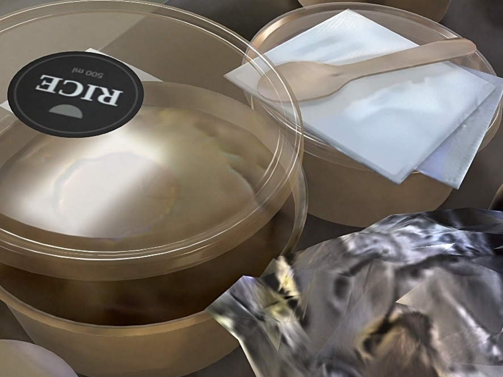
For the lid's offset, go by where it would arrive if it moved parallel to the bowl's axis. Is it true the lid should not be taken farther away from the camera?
Yes
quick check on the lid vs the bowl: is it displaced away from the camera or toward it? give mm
away from the camera, 5.6 mm
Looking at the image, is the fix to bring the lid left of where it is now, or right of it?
The fix is to bring it right.
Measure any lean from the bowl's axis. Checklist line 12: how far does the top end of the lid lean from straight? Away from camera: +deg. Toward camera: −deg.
-3°
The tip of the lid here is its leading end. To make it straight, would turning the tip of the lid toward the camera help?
Yes
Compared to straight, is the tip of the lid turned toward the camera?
No
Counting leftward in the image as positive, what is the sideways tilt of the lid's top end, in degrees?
-4°
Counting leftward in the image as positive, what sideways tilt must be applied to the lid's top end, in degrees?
4°
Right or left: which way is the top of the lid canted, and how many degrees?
Right, 4 degrees
